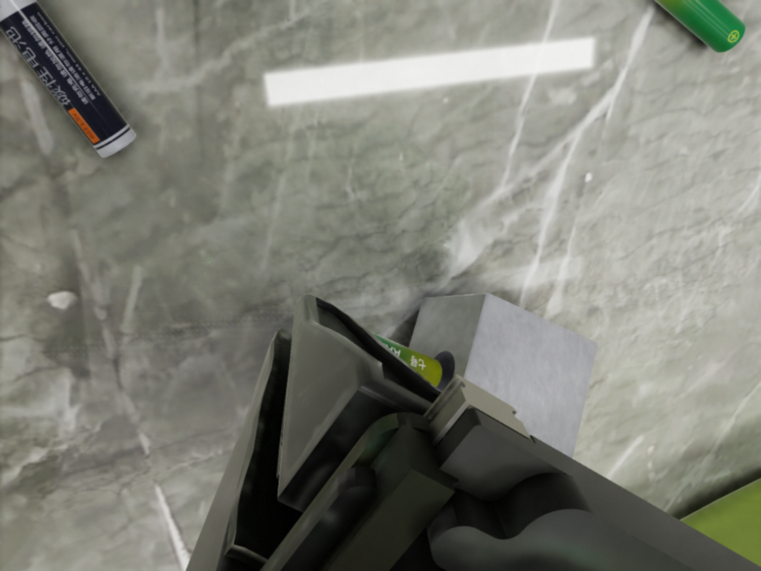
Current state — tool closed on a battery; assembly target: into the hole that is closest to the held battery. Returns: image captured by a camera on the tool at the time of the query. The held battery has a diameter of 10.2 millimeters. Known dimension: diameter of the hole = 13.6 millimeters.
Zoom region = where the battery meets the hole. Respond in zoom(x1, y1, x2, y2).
zoom(390, 340, 490, 440)
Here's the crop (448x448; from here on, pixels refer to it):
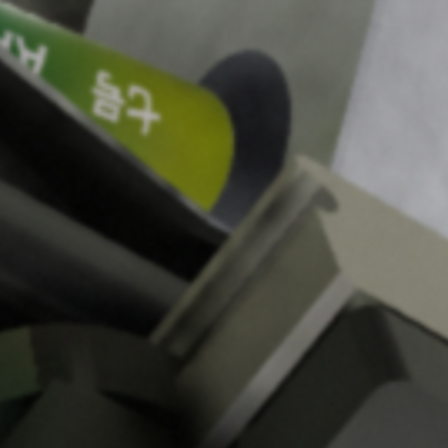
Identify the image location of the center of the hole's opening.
[224, 149]
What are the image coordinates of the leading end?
[182, 163]
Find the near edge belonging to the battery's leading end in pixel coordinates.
[231, 182]
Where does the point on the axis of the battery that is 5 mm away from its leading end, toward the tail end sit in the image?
[126, 141]
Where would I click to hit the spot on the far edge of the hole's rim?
[172, 130]
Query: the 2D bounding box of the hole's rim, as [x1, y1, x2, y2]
[162, 50, 290, 250]
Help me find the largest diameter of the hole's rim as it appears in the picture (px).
209
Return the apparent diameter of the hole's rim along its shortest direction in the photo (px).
115
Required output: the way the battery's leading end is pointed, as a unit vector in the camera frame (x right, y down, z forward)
[0.76, 0.37, 0.54]
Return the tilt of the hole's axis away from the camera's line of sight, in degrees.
57
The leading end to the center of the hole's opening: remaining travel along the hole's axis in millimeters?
2.7 mm
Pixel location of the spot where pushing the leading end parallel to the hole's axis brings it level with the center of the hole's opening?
[215, 175]
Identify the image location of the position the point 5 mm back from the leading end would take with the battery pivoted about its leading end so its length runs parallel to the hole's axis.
[119, 140]
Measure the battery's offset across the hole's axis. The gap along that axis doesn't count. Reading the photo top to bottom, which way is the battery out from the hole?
Toward the bottom
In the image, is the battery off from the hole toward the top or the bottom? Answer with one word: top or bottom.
bottom
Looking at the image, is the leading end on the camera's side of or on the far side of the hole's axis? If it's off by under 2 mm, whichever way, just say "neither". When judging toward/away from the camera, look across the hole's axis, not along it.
neither
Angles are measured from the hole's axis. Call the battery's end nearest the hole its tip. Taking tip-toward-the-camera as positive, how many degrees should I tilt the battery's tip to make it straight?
8 degrees
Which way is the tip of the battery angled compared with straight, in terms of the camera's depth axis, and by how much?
Away from the camera, 8°
